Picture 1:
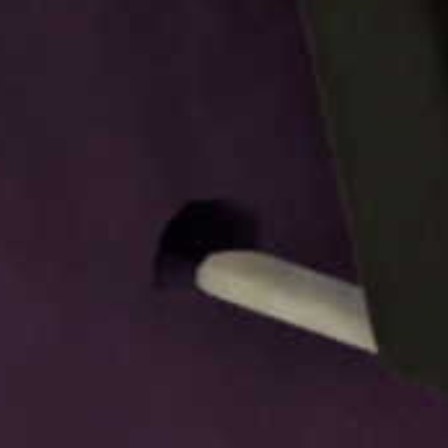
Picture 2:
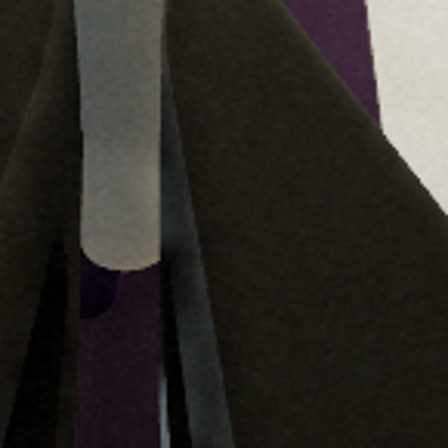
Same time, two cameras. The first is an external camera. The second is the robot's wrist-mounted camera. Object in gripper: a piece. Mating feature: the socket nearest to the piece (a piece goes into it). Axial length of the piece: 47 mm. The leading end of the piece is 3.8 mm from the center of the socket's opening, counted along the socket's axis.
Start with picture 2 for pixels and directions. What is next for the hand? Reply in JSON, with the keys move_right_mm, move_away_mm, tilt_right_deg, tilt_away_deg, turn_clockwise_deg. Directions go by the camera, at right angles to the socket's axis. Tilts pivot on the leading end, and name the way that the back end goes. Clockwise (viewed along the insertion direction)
{"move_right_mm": -4.4, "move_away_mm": -0.4, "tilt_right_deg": 8, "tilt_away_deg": -4, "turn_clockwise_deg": 0}
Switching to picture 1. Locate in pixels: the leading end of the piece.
(207,260)
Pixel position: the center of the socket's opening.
(209,241)
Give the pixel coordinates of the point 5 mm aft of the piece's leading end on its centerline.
(276,284)
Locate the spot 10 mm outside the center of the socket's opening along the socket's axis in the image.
(335,278)
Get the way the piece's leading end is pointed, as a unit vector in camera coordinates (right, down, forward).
[-0.82, -0.29, 0.50]
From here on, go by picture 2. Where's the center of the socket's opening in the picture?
(58,285)
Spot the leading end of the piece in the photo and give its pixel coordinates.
(124,267)
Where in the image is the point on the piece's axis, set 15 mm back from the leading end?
(120,130)
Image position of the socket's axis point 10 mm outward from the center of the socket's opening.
(68,216)
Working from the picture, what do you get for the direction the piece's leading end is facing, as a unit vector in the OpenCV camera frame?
[0.04, 0.62, 0.78]
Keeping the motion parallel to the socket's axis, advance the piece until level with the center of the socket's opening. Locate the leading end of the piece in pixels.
(119,291)
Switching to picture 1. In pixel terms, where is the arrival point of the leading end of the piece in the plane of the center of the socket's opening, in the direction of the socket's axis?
(160,246)
